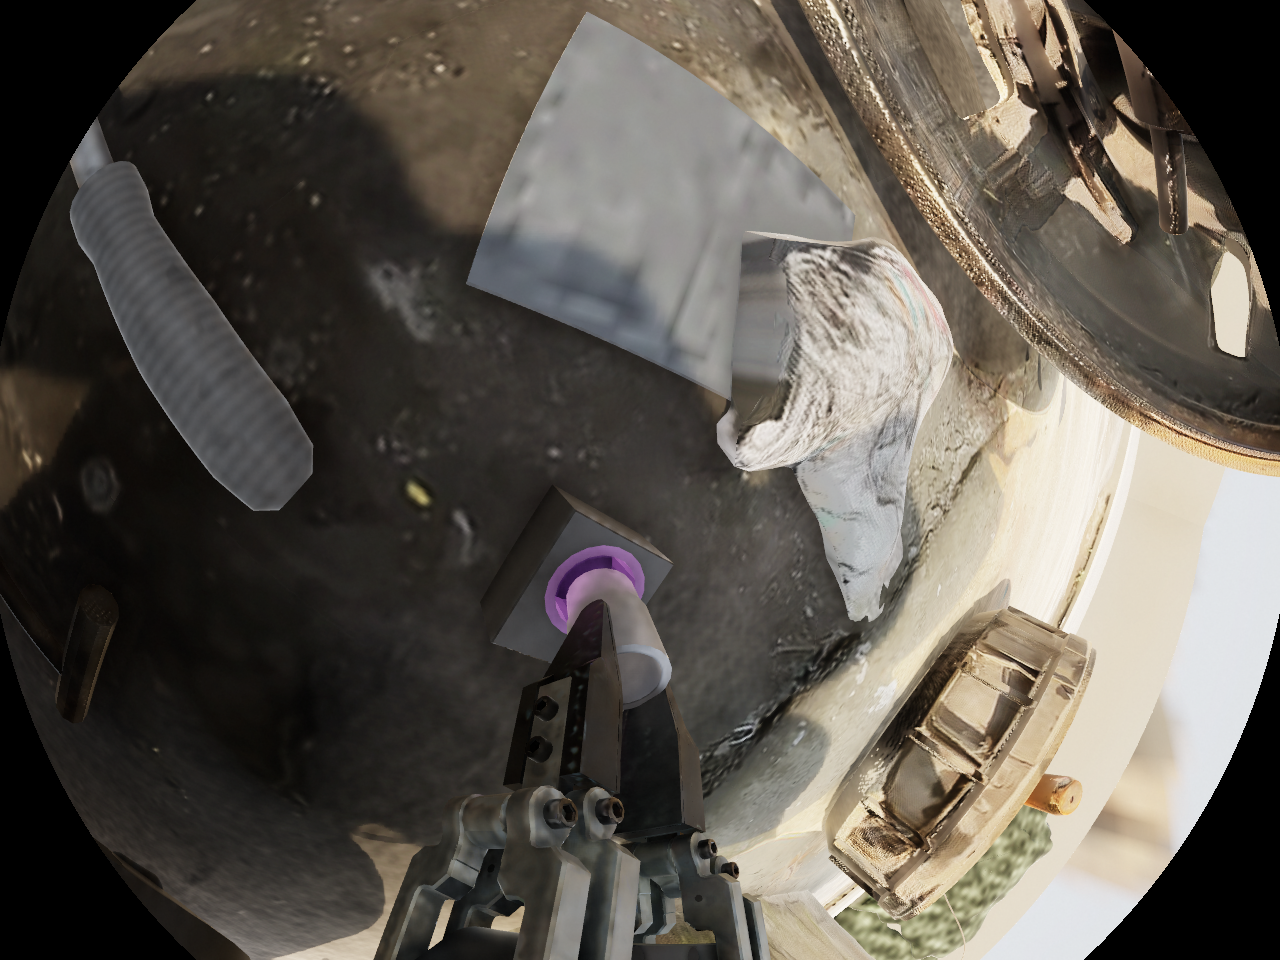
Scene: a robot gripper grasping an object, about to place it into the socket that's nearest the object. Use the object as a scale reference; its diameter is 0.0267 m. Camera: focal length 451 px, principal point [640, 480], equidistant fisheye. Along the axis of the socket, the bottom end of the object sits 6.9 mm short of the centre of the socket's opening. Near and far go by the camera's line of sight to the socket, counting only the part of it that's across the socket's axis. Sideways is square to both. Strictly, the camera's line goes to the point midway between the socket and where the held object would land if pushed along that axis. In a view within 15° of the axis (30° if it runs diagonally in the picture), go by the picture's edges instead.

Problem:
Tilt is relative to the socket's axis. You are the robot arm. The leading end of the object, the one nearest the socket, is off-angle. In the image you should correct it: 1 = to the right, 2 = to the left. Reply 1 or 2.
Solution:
2
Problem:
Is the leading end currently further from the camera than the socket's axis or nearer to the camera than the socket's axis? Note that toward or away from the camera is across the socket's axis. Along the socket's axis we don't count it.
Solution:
Nearer
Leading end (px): [600, 597]
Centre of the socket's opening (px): [596, 594]
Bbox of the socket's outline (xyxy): [555, 555, 635, 629]
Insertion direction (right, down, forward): [-0.43, -0.28, 0.86]
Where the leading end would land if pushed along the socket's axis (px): [593, 587]
